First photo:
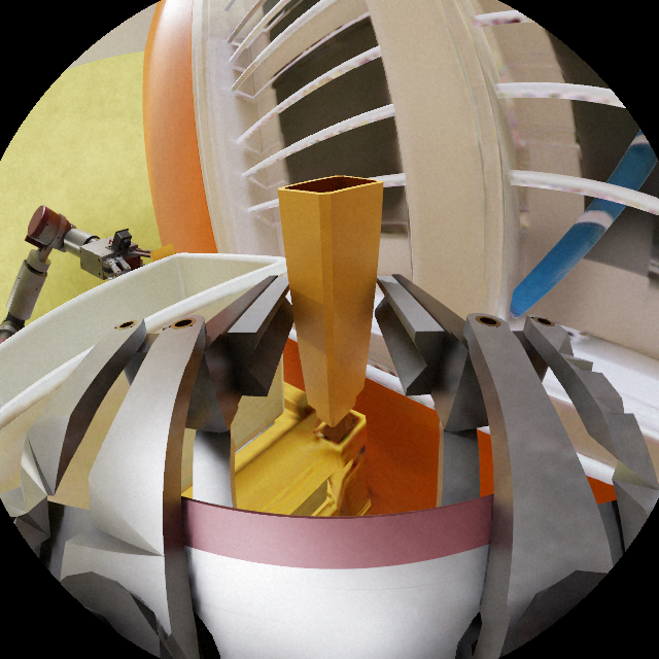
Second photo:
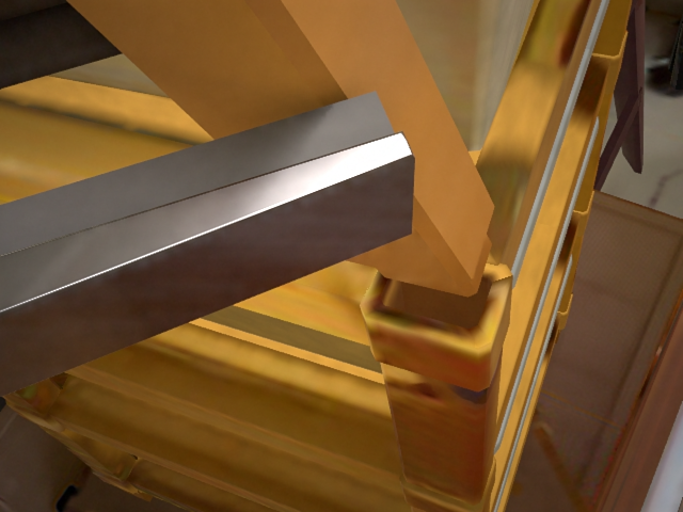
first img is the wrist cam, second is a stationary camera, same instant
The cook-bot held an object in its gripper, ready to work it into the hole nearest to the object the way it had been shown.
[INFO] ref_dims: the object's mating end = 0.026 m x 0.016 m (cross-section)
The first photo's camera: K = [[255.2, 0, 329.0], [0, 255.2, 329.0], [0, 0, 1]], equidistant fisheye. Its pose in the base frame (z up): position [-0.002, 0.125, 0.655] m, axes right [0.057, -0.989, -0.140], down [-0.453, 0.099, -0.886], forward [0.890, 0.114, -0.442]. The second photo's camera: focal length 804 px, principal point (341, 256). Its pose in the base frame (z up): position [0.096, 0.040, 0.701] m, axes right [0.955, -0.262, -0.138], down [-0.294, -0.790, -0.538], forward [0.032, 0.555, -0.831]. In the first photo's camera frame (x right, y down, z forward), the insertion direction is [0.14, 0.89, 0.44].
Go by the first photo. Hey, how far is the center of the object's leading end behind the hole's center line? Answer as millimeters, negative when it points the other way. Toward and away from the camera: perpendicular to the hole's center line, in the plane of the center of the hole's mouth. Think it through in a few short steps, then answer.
The first photo: lower end at (336, 409), hole at (339, 425)
The second photo: lower end at (435, 257), hole at (436, 290)
Let g be the gap along the axis, d the offset away from the first photo's camera, and s the offset to the right in the first photo
s ≈ 0.1 mm
In the first photo it looks 11.2 mm out along the axis: 0.67 g + 0.74 d = 11.2
In the second photo it looks 0.4 mm across the axis (right is positive): 0.91 d + 0.41 s = 0.4
Solving: g = 16.3 mm, d = 0.4 mm
Final answer: 0.4
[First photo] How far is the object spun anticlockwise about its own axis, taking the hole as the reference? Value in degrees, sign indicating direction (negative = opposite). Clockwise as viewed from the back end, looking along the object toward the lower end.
-1
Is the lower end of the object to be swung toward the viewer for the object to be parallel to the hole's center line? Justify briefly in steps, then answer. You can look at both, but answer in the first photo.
Lower end at (336, 409)
50 mm back along its center line: (336, 363)
If it were straight, that would be at (325, 348)
The difference has a component of 13.4 px toward the viewer
At about 0.94 px/mm, that's 13.4 / 0.94 = 14.3 mm
Its back end leans asin(14.3 / 50) = 17° that way, so its lower end points away from the viewer
Final answer: Yes
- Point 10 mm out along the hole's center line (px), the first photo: (337, 415)
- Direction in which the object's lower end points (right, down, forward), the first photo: [0.02, 0.74, 0.67]
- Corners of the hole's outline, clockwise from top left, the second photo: (399, 251), (495, 276), (476, 331), (377, 303)
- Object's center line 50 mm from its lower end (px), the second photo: (370, 171)
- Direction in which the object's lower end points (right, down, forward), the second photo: [0.35, 0.34, 0.87]
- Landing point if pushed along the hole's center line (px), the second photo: (437, 290)
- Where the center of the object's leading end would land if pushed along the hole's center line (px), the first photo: (339, 424)
